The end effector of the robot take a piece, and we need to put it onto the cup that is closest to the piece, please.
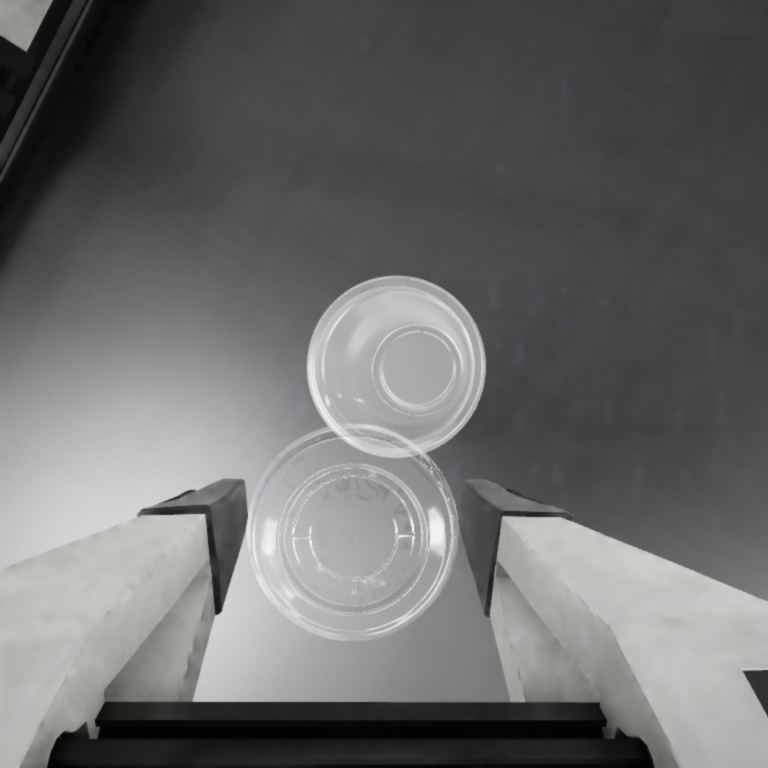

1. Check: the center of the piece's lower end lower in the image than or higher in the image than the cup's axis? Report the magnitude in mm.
37.1 mm lower
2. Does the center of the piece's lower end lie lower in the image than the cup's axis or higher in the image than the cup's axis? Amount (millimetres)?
37.1 mm lower
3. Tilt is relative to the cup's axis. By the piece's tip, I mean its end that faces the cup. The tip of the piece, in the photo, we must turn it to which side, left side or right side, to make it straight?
right
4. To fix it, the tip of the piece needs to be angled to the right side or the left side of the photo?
It needs to be angled to the right side.
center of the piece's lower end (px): (353, 531)
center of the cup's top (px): (393, 366)
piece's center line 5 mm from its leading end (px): (353, 535)
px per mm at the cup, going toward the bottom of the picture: 4.2
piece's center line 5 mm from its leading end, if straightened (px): (347, 536)
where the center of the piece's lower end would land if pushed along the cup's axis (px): (368, 519)
